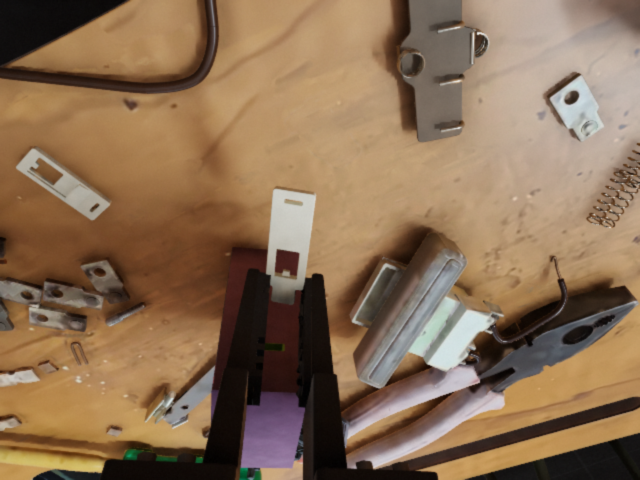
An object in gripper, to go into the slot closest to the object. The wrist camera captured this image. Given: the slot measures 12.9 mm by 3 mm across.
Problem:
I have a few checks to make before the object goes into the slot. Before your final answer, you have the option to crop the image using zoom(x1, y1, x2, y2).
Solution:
zoom(200, 180, 410, 390)
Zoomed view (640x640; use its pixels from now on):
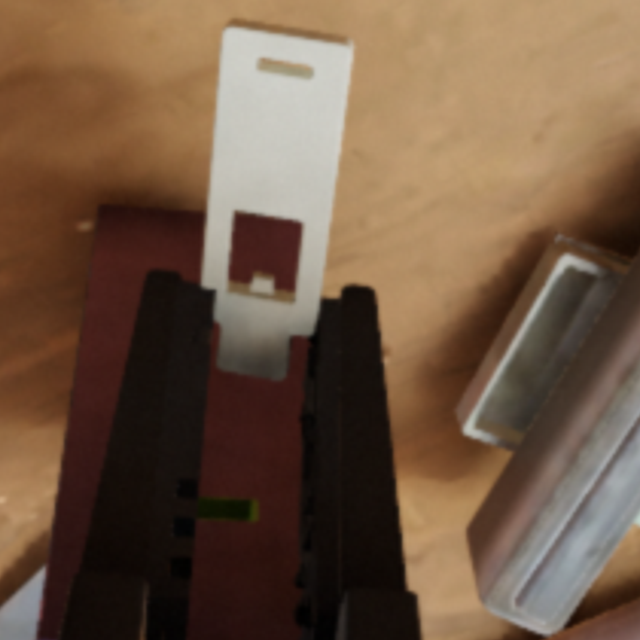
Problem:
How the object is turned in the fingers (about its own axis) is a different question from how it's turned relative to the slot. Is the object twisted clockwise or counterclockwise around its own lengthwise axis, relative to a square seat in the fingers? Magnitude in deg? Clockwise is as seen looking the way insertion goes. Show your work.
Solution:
Across its leading end, its midline runs from (216, 363) to (287, 376)
Square in the fingers, that would run from (216, 367) to (288, 372)
So it's rolled about 9° clockwise
Final answer: Clockwise, 9 degrees
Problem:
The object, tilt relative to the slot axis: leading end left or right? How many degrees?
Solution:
Right, 1 degree
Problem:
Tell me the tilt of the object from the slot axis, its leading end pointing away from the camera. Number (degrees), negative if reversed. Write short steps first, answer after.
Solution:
Leading end at (252, 369)
30 mm back along its center line: (279, 118)
If it were straight, that would be at (283, 141)
The difference has a component of 25.0 px away from the camera
At about 5.95 px/mm, that's 25.0 / 5.95 = 4.2 mm
Its rear end leans asin(4.2 / 30) = 8° that way, so its leading end points toward the camera
Final answer: -8
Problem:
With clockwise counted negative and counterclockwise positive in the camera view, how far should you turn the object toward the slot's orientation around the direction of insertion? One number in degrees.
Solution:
+11°
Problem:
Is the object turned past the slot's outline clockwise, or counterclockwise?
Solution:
clockwise
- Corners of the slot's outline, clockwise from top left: (140, 494), (252, 500), (252, 520), (139, 515)
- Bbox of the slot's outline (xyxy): [139, 494, 252, 520]
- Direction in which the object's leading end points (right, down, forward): [-0.13, 0.87, 0.47]
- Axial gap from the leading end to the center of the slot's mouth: 22.6 mm
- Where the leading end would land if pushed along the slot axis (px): (232, 509)
